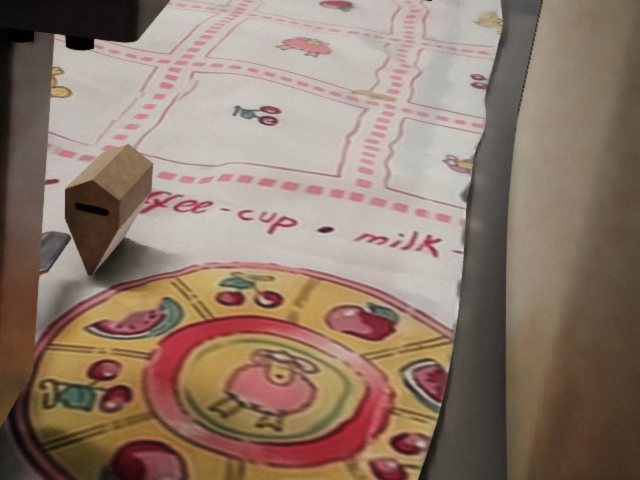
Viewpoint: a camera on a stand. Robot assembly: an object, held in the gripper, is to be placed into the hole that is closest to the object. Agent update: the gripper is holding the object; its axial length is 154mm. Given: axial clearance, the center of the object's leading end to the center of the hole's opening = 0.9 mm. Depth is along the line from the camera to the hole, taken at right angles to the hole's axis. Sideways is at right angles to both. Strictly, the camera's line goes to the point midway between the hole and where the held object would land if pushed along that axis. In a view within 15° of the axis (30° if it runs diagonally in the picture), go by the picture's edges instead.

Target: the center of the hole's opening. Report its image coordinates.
[91, 209]

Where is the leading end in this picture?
[59, 232]

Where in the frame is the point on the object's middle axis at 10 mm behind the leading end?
[46, 249]

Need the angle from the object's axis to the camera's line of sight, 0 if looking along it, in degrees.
28

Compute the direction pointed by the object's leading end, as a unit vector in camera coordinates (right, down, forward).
[0.06, -0.39, 0.92]

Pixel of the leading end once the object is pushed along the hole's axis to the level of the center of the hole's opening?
[60, 230]

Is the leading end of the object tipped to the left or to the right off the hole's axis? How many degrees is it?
3° left

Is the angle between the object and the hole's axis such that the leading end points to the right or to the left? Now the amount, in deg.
3° left

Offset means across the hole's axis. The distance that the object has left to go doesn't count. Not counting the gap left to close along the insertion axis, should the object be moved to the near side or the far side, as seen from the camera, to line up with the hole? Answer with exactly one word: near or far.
near

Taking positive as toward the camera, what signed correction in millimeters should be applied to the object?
+10.4 mm

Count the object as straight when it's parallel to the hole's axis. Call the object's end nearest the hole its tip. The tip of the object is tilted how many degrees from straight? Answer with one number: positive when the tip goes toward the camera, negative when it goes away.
-8°

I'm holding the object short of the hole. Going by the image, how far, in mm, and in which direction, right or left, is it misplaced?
1.7 mm, left

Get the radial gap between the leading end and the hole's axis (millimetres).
10.5
